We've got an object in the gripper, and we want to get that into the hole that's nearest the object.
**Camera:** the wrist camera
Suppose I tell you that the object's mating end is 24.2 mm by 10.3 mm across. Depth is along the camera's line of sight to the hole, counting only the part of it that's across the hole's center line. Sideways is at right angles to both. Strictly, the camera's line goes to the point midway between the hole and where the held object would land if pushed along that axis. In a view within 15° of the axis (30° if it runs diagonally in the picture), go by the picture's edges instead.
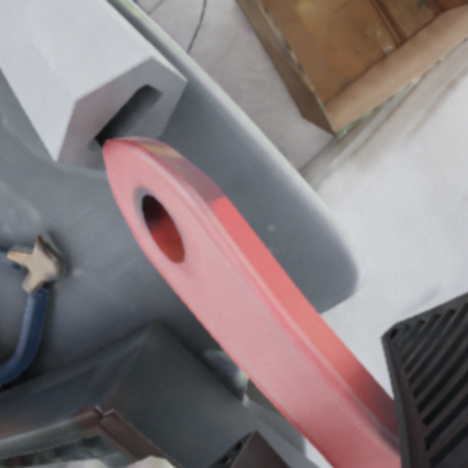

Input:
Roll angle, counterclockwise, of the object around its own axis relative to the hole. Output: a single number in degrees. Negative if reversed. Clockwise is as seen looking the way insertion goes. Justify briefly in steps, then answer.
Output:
Across its leading end, its midline runs from (111, 148) to (118, 134)
Matched to the hole, that would run from (109, 148) to (121, 134)
So it's rolled about 22° counterclockwise
=> 22

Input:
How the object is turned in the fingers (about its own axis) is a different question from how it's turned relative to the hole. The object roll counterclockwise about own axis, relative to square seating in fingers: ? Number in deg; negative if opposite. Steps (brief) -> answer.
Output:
Across its leading end, its midline runs from (111, 148) to (118, 134)
Square in the fingers, that would run from (109, 148) to (121, 134)
So it's rolled about 23° counterclockwise
=> 23

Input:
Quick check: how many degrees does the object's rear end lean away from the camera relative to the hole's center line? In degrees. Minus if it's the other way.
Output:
-4

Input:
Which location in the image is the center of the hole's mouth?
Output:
(124, 121)

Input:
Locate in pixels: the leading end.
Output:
(115, 141)

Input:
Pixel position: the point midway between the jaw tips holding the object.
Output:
(353, 427)

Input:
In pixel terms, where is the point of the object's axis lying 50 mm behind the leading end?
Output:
(229, 283)

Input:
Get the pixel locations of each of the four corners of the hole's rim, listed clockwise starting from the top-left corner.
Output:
(144, 82), (164, 93), (106, 155), (83, 148)

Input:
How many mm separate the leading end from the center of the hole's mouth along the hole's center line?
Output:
3.2 mm

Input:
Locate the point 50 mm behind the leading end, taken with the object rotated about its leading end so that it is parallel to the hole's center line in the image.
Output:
(226, 288)

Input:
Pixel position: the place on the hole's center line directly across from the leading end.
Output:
(130, 128)

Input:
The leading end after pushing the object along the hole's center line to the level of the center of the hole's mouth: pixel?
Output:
(109, 133)
